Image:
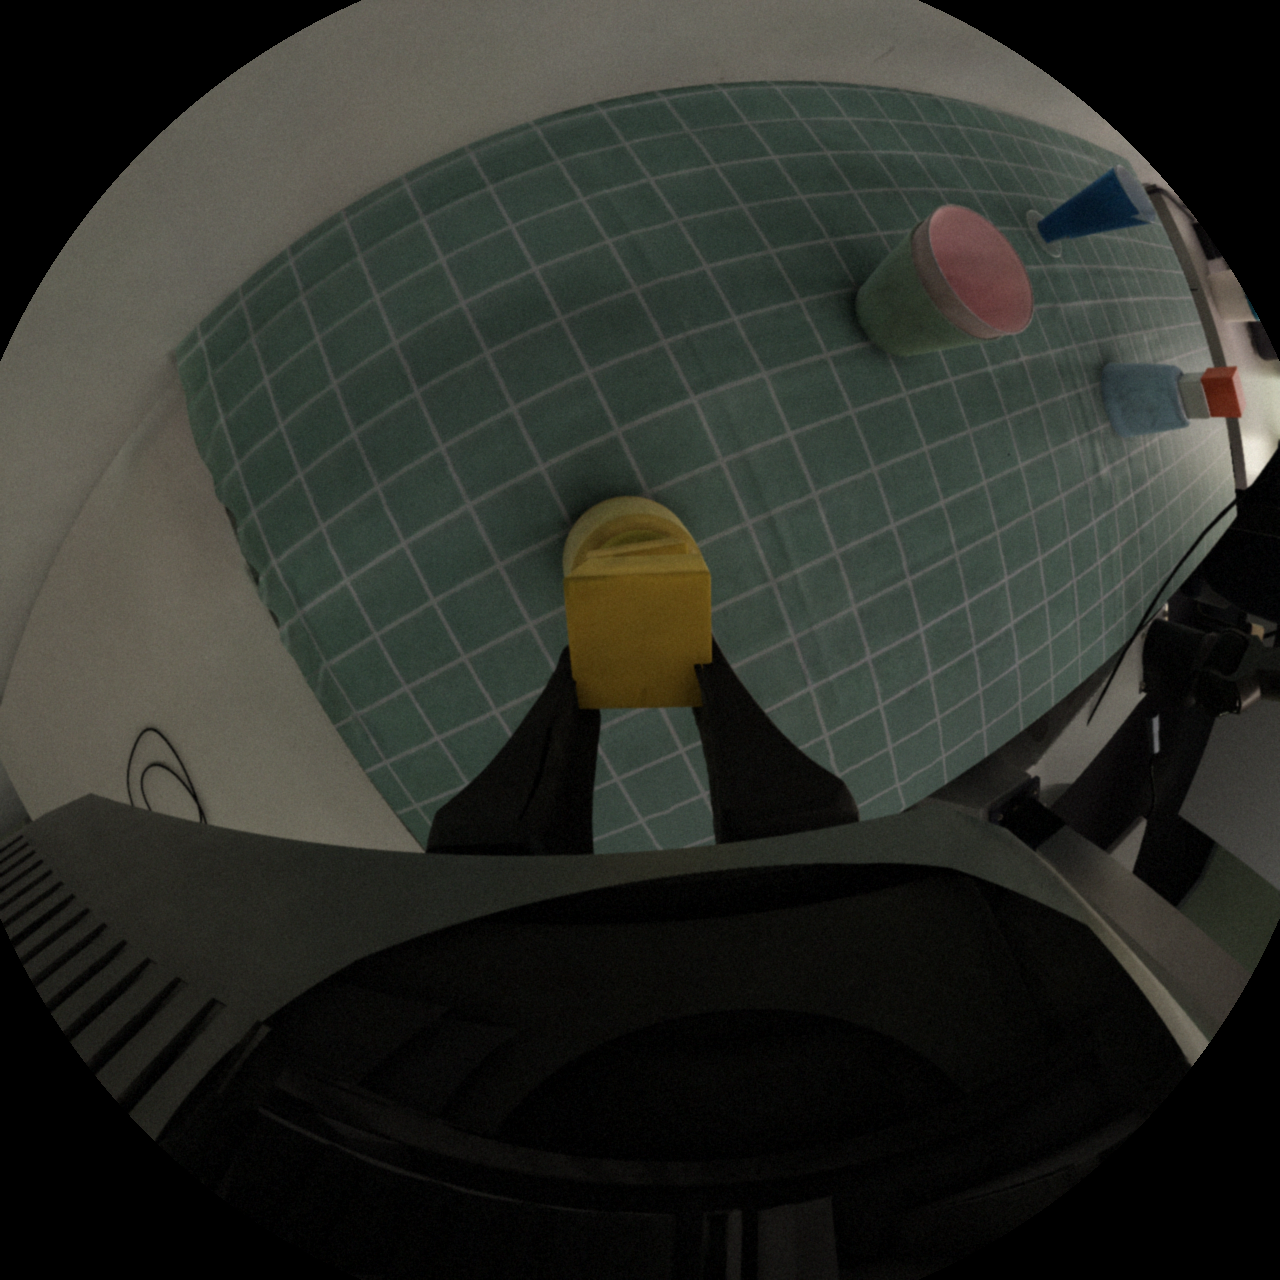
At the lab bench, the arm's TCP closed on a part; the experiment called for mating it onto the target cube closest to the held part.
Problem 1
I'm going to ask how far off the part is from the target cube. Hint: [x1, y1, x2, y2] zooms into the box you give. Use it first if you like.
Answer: [530, 490, 730, 690]
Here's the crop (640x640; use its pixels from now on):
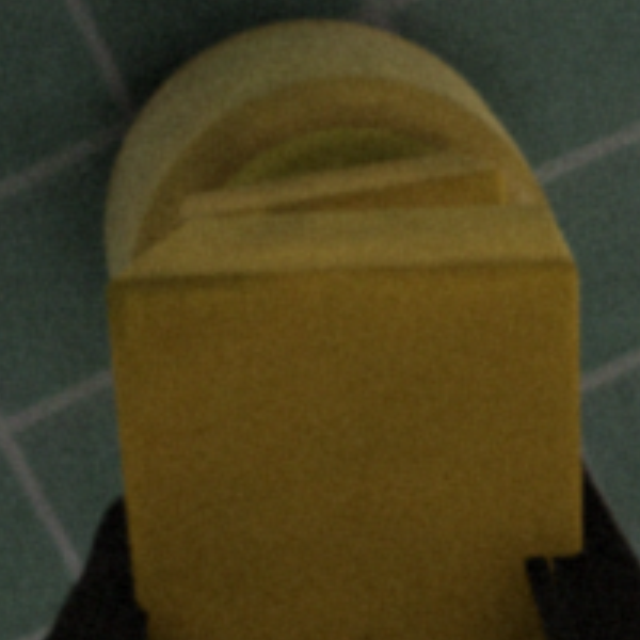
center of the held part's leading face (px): (374, 385)
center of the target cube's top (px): (364, 354)
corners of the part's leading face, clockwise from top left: (183, 218), (550, 202), (556, 546), (210, 556)
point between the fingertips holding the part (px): (369, 536)
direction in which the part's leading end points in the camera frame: [0.07, -0.30, 0.95]

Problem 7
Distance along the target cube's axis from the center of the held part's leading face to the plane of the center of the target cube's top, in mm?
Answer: Hard to tell from nearly end-on: roughly 2 to 19 mm. A side view would help.
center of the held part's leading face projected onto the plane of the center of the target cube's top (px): (362, 359)
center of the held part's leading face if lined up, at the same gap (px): (375, 379)
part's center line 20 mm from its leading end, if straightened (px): (395, 433)

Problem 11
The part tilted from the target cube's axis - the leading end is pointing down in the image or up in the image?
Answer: up

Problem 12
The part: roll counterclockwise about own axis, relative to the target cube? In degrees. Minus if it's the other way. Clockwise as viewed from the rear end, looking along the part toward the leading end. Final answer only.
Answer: -6

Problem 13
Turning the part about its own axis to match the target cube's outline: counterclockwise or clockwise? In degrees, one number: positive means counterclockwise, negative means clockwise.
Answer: 6

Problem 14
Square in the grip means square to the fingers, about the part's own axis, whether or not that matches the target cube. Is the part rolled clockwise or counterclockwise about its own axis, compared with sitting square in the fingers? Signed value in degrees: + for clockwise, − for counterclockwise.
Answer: 5

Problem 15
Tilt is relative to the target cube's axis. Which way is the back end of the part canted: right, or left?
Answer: It's canted left.

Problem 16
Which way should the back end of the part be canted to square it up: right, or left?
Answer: It should be canted right.
